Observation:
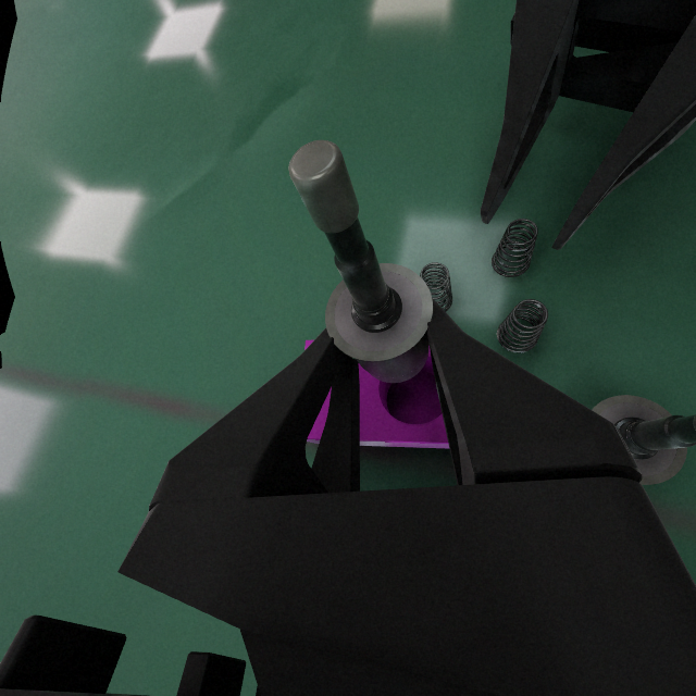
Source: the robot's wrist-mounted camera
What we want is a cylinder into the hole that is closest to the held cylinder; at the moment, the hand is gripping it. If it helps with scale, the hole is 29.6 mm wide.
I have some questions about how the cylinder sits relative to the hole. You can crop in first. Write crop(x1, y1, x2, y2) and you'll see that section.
crop(210, 180, 600, 570)
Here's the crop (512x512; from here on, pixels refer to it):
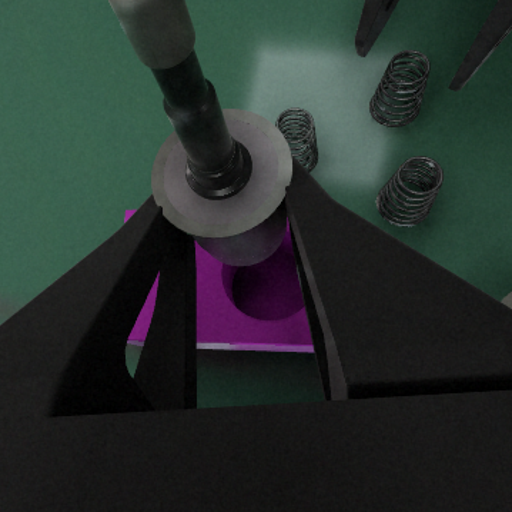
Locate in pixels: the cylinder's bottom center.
[241, 223]
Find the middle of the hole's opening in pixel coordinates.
[268, 272]
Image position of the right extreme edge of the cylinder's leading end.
[286, 219]
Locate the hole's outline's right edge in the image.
[316, 270]
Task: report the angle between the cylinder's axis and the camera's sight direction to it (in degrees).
23
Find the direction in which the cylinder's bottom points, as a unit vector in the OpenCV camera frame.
[0.26, 0.36, 0.89]
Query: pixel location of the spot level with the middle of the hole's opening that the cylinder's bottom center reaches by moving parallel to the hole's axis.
[249, 247]
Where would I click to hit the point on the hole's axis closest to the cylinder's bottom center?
[263, 253]
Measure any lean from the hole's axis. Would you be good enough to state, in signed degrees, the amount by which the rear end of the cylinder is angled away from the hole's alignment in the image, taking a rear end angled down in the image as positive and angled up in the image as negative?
-3°
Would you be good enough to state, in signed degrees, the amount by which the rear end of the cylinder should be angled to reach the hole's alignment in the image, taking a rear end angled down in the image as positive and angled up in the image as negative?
+3°
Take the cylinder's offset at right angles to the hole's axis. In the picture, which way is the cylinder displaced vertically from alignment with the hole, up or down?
Up
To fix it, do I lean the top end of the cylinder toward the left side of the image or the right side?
Right side
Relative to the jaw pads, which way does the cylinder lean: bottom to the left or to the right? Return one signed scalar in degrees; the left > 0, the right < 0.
0
